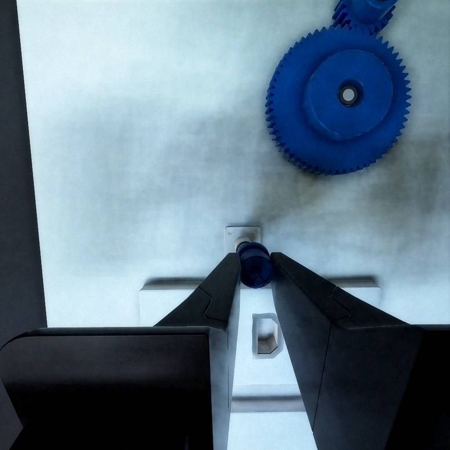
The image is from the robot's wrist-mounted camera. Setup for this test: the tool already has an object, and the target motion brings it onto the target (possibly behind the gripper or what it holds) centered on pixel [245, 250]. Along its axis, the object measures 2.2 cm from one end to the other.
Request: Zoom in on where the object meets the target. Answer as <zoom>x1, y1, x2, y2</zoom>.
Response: <zoom>190, 200, 290, 300</zoom>
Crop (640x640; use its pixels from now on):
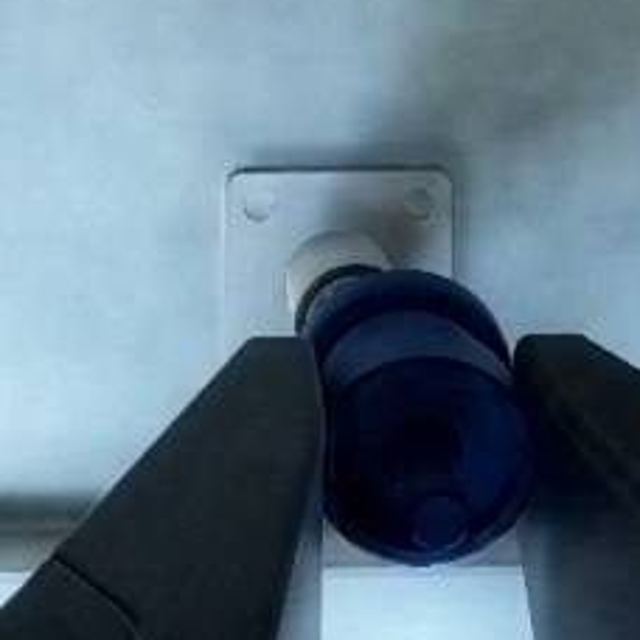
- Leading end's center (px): [399, 369]
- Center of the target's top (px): [356, 325]
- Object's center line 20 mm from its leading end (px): [434, 502]
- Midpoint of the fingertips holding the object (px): [389, 413]
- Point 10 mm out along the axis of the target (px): [370, 360]
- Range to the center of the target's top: 11.9 cm
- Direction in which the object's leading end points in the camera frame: [0.00, -0.26, 0.97]
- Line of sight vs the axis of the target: 13 deg

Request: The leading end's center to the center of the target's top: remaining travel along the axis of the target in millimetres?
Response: Unclear from nearly end-on: about 0 to 13 mm. A look from the side would settle it.
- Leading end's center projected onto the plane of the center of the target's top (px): [396, 363]
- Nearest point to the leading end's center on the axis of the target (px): [358, 331]

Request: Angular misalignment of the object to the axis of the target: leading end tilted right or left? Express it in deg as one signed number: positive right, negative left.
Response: 1

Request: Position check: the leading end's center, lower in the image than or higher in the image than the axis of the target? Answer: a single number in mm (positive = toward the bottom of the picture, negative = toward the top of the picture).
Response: 2.6

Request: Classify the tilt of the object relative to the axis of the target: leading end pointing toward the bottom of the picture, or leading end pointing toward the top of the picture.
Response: Up

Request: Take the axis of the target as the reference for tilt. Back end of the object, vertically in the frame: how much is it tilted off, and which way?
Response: 8°, down
